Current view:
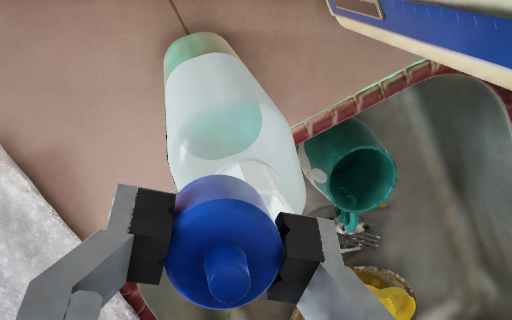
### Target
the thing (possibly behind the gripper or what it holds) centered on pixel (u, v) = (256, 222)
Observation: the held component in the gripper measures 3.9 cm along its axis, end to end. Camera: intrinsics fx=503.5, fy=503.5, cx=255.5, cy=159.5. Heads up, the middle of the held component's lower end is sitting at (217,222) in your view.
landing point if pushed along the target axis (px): (215,213)
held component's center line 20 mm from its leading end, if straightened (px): (226,261)
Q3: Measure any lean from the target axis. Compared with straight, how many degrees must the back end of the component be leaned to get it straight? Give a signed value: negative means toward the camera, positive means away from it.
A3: +9°
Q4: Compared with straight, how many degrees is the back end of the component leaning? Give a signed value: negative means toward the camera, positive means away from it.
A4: -9°
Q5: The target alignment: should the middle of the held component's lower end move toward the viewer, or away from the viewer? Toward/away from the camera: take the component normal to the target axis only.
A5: away
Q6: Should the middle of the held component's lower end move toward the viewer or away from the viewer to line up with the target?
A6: away
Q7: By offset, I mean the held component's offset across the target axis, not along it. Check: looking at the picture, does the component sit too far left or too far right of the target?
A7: Too far left
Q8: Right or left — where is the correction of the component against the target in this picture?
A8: Right
